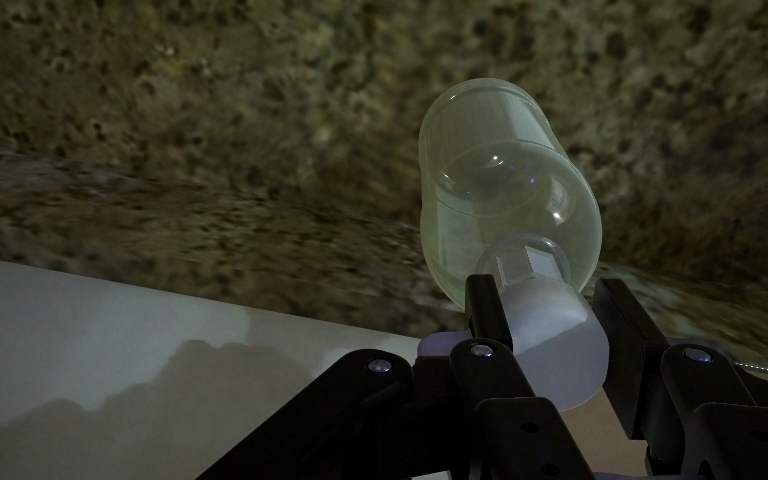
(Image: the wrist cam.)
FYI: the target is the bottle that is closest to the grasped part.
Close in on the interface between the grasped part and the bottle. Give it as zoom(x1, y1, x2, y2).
zoom(390, 190, 620, 420)
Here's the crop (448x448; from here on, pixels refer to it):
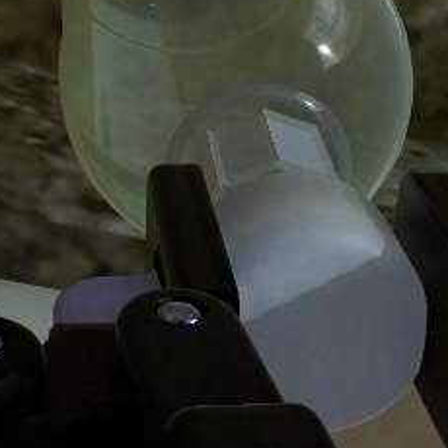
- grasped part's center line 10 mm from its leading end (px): (303, 304)
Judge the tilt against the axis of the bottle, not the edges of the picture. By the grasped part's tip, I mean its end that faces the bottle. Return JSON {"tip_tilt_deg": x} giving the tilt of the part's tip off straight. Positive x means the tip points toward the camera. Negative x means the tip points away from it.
{"tip_tilt_deg": -9}
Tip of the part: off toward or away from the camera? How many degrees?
Away, 9°
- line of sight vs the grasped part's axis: 26°
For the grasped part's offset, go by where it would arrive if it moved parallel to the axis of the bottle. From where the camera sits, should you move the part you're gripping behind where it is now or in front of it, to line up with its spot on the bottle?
Behind
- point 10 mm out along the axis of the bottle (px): (287, 269)
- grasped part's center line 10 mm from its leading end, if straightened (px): (303, 315)
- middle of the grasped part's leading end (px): (289, 271)
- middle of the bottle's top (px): (275, 230)
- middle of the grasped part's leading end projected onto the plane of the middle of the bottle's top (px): (274, 220)
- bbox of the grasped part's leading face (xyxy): [182, 171, 398, 367]
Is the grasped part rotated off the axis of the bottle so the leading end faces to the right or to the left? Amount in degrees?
2° left
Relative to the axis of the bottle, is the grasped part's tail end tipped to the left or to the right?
right
